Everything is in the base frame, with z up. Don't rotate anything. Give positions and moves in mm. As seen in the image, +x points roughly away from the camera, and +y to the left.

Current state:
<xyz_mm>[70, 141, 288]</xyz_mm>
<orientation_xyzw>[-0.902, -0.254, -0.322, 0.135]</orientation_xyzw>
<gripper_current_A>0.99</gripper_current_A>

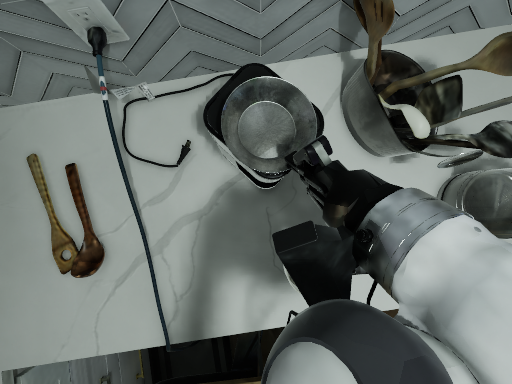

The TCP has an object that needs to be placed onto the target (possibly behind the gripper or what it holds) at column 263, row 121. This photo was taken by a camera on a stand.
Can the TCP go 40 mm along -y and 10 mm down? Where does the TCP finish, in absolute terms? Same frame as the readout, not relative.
[70, 101, 278]
